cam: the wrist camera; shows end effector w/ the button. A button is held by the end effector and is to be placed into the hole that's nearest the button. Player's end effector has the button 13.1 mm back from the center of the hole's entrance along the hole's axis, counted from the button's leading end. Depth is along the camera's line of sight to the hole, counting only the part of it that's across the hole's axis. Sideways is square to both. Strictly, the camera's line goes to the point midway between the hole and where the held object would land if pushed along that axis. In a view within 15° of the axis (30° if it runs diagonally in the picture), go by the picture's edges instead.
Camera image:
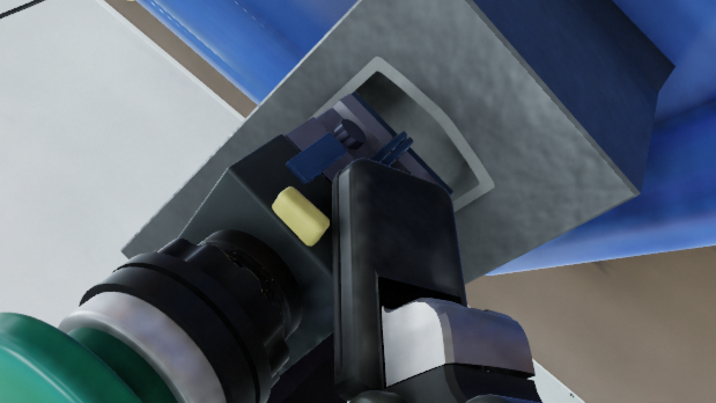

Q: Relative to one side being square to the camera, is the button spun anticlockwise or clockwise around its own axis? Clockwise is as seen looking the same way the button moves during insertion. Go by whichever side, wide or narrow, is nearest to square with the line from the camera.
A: Anticlockwise
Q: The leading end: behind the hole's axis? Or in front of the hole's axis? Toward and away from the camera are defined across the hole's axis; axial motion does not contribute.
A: In front
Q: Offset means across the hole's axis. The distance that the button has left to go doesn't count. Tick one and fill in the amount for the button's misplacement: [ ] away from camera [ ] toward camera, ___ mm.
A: Toward camera, 5 mm
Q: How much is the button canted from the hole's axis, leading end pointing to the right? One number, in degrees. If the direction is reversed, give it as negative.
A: 6
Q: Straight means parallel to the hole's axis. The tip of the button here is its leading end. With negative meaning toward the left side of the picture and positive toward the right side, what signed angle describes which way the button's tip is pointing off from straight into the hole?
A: +6°
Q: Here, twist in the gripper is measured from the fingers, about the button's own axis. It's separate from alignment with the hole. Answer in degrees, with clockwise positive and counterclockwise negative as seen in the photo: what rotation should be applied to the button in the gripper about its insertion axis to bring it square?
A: +5°
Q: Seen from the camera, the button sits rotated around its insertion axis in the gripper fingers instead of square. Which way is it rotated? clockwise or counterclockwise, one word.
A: counterclockwise
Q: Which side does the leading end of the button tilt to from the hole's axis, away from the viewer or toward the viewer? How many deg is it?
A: 1 degree away
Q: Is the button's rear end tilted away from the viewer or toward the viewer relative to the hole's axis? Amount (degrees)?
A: 1 degree toward
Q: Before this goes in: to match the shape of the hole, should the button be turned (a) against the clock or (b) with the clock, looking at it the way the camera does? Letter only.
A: b
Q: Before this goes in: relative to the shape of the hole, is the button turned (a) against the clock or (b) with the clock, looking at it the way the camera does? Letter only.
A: a
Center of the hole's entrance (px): x=379, y=166
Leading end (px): x=364, y=182
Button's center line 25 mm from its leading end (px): x=297, y=242
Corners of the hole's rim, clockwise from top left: x=283, y=155, x=384, y=63, x=488, y=178, x=374, y=251
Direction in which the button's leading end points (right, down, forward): [0.46, -0.40, 0.79]
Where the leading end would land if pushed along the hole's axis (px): x=388, y=152
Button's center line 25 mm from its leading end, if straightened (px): x=306, y=253
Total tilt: 6 degrees
